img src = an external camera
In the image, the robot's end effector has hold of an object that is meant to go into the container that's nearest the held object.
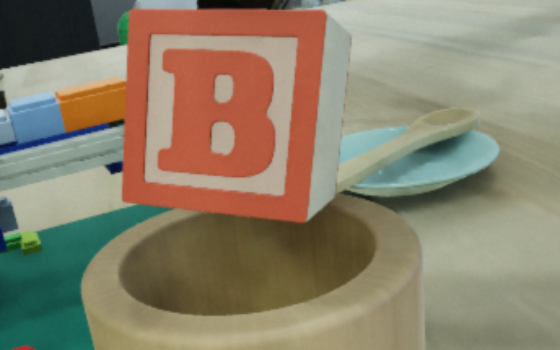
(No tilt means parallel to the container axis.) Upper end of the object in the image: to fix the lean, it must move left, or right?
left
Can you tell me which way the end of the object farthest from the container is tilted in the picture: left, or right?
Right
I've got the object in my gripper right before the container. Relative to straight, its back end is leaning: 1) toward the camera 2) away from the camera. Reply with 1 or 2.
2
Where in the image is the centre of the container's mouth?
(243, 248)
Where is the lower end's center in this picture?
(236, 200)
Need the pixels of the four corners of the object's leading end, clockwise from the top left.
(121, 202), (186, 183), (335, 198), (306, 223)
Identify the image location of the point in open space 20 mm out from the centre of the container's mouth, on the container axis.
(227, 138)
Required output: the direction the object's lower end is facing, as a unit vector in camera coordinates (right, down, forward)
[-0.05, 0.98, 0.21]
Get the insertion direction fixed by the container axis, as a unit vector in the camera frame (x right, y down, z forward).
[0.17, 0.91, 0.39]
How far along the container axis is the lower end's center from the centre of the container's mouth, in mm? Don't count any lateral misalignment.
9.1 mm
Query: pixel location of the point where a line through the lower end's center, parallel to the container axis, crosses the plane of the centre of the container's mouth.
(243, 248)
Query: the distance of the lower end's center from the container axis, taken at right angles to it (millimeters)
0.1
